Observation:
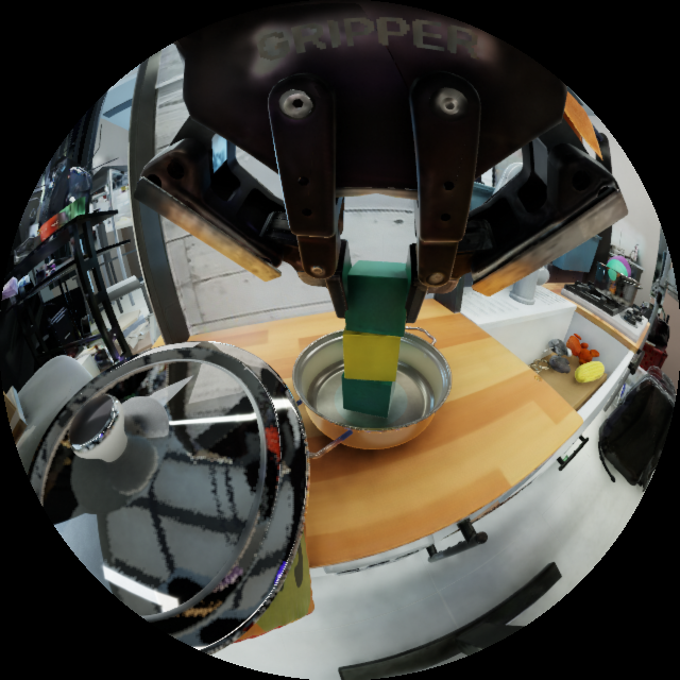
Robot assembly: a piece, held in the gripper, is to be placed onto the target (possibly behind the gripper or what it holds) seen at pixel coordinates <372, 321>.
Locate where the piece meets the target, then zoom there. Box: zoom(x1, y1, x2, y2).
zoom(300, 250, 450, 400)
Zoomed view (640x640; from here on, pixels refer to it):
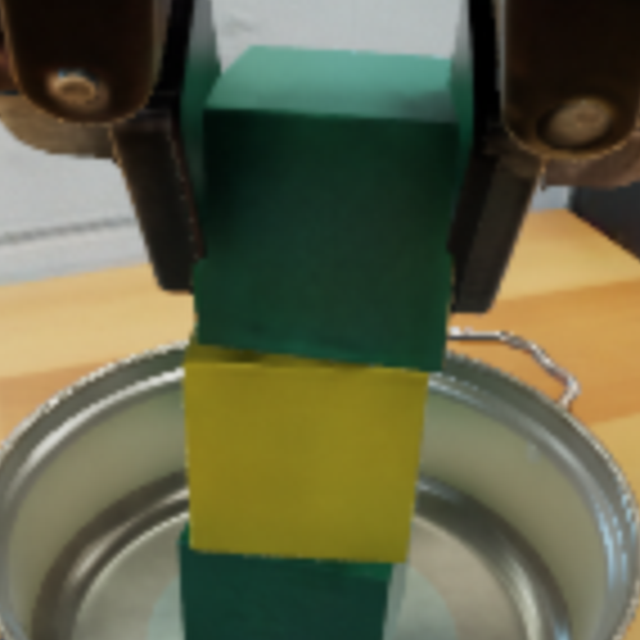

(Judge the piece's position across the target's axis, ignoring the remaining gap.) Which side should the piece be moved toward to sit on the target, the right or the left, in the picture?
left

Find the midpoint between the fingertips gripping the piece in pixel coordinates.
[325, 242]

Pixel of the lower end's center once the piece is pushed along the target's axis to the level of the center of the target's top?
[336, 311]

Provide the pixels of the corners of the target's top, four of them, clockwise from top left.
[211, 256], [418, 264], [431, 373], [179, 361]

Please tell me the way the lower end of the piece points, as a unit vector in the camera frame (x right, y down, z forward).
[0.05, 0.84, 0.54]

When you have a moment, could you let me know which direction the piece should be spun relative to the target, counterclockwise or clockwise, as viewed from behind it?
Counterclockwise

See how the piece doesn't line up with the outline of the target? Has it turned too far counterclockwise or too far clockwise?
clockwise

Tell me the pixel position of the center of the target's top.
[310, 308]

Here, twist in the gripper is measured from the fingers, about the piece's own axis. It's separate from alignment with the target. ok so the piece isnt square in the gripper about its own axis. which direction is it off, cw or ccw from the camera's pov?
cw

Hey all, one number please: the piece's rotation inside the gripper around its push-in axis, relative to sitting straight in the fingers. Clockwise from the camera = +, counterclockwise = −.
7°

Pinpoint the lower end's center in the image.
[336, 303]

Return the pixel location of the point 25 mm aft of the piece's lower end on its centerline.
[341, 111]

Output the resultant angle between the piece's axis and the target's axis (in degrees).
1 degree
